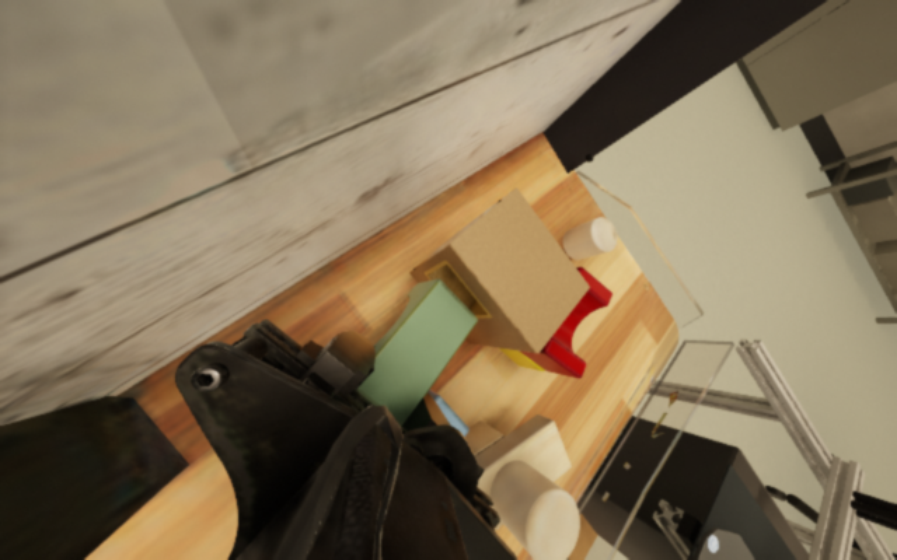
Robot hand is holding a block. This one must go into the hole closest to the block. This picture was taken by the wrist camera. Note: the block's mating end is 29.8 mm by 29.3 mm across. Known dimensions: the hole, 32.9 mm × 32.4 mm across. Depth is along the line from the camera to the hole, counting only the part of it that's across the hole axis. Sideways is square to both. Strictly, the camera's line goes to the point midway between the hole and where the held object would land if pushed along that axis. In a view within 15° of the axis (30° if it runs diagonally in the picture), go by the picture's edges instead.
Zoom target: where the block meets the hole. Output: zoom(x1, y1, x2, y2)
zoom(320, 190, 570, 440)
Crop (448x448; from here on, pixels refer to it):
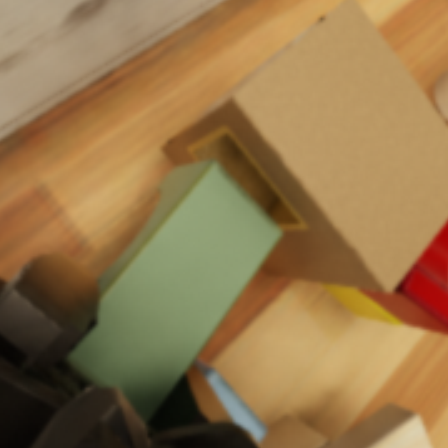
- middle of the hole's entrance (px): (242, 184)
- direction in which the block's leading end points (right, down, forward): [0.59, -0.71, 0.38]
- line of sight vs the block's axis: 70.8°
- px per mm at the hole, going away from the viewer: 1.2
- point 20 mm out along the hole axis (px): (195, 229)
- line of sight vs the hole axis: 68.7°
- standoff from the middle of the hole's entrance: 7 mm
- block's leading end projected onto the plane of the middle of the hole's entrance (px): (243, 181)
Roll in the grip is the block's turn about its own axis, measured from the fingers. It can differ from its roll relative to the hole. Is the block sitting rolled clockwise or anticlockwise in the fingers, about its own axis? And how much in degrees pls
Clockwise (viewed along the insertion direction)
5.9° clockwise
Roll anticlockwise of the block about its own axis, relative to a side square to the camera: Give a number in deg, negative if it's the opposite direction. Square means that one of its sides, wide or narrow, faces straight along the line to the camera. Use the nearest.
-20.1
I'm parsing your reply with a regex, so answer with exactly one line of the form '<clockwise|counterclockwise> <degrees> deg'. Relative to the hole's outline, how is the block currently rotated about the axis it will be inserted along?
clockwise 6.4 deg
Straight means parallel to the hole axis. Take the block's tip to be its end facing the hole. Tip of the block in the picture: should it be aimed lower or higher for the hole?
lower
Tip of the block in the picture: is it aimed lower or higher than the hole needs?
higher
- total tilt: 7.3°
